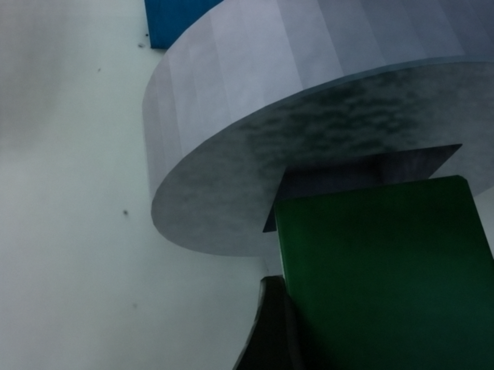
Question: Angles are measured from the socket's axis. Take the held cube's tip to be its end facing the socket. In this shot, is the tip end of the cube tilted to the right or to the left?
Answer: It's tilted to the right.

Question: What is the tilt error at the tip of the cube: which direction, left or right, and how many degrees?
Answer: Right, 5°

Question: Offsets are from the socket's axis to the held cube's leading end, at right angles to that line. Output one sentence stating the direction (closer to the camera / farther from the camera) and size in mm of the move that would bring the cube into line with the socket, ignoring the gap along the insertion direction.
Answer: Move it 4.9 mm farther from the camera.

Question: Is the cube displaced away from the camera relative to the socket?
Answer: No
